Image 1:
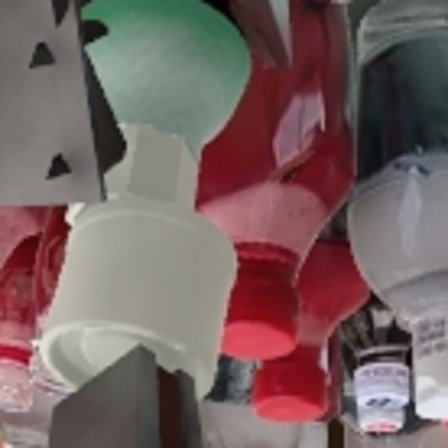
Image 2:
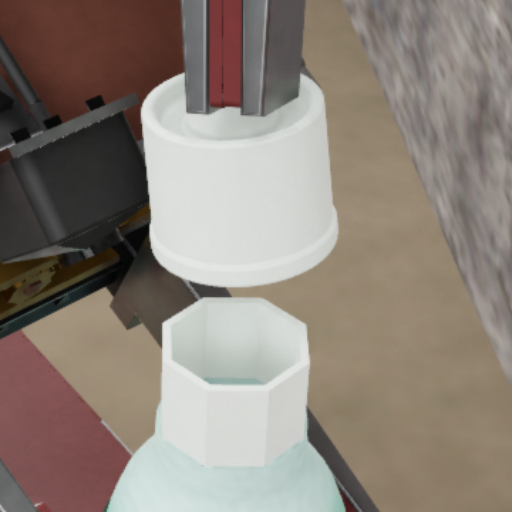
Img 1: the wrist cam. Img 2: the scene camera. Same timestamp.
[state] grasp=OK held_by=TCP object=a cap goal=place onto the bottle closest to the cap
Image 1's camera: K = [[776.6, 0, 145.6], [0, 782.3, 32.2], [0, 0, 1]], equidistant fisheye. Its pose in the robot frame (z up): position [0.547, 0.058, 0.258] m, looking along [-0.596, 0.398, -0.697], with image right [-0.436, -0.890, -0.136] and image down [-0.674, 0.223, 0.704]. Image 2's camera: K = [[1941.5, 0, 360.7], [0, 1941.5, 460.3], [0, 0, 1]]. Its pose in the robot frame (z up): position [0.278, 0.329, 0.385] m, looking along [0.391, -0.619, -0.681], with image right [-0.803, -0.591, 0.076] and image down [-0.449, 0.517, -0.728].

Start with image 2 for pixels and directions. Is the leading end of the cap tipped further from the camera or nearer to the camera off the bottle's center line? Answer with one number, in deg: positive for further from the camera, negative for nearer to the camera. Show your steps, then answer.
Leading end at [245, 243]
20 mm back along its center line: [235, 135]
If it were straight, that would be at [249, 142]
The difference has a component of 7.4 px further from the camera
At about 3.51 px/mm, that's 7.4 / 3.51 = 2.1 mm
Its rear end leans asin(2.1 / 20) = 6° that way, so its leading end points nearer to the camera
Answer: -6
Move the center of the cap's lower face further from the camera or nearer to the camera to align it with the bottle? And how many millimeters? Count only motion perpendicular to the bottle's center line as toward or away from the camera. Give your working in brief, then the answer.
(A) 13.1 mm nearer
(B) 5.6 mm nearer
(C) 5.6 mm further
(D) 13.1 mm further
Image 2: leading end at [245, 243], bottle at [235, 342]
Image 1: leading end at [153, 249], bottle at [127, 226]
Let g be the gap along the axis, d the offset away from image 2's camera, and s the offset to the right in image 2
s ≈ 0.9 mm
In image 2 it looks 16.6 mm out along the axis: 0.77 g + 0.64 d = 16.6
In image 1 it looks 3.3 mm out along the axis: 0.87 g - 0.47 d + 0.17 s = 3.3
Solving: g = 10.7 mm, d = 13.1 mm
Answer: A
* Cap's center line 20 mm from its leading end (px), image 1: [132, 340]
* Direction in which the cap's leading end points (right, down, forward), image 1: [0.19, -0.59, 0.79]
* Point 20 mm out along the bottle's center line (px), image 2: [239, 245]
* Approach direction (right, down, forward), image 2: [-0.08, 0.73, 0.68]
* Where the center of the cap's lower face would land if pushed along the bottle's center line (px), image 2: [243, 293]
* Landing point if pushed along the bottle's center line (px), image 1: [161, 200]
